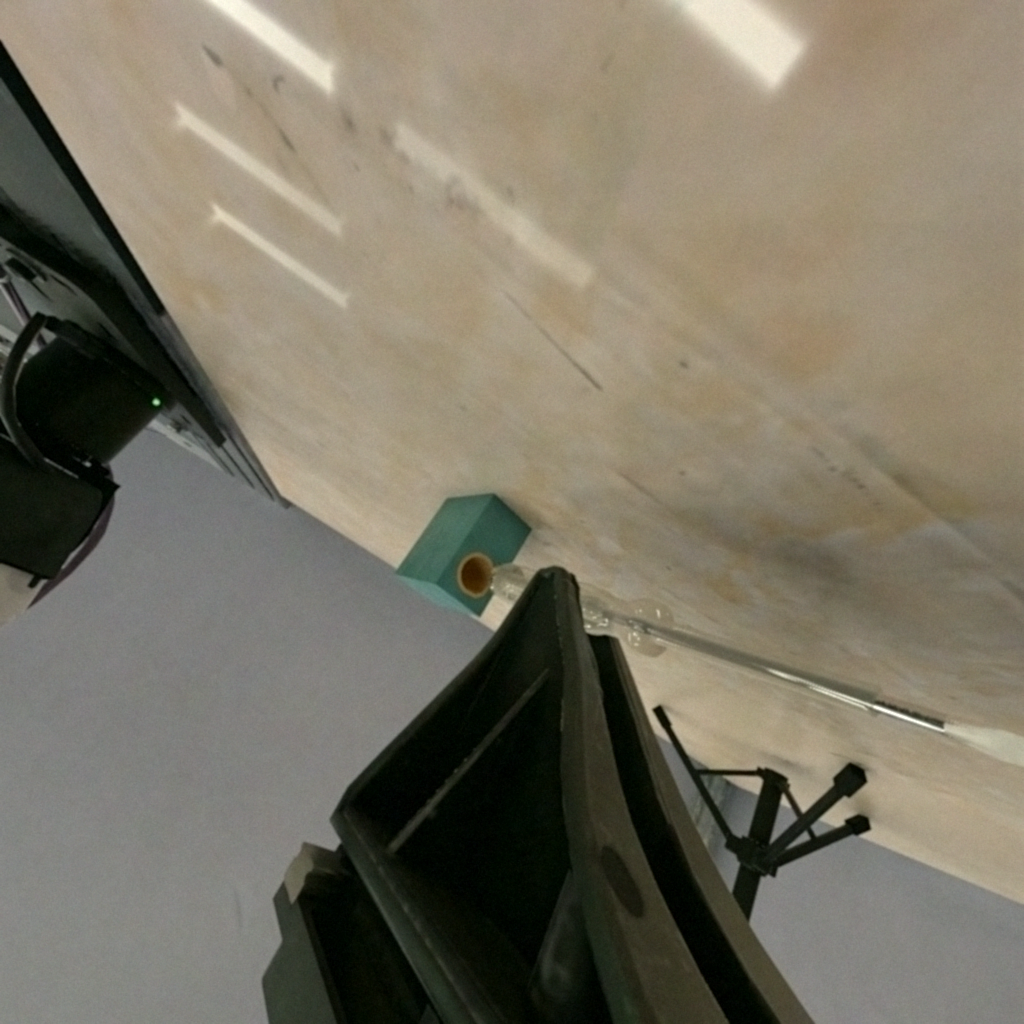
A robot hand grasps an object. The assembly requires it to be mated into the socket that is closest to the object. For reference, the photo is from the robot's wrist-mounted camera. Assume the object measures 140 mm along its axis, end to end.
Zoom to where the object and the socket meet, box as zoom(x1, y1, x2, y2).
zoom(380, 490, 530, 640)
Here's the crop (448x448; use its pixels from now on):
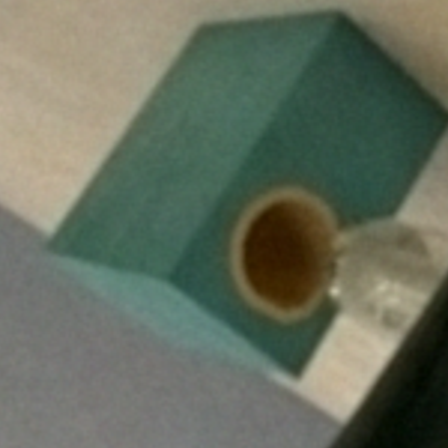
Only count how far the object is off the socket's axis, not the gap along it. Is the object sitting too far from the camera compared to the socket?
No
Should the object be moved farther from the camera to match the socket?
Yes
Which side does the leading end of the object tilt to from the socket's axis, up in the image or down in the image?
Up
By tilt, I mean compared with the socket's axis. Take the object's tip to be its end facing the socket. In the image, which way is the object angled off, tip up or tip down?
Tip up
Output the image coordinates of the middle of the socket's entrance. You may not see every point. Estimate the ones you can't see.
x=288, y=254
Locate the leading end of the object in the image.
x=362, y=267
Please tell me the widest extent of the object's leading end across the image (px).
100 px
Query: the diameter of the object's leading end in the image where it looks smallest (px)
83 px
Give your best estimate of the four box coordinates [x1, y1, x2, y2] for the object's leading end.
[319, 218, 403, 317]
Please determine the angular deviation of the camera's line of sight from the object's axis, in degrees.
32°
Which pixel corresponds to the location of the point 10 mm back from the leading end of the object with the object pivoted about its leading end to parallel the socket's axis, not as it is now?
x=408, y=275
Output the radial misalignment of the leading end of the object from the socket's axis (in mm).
6.4 mm
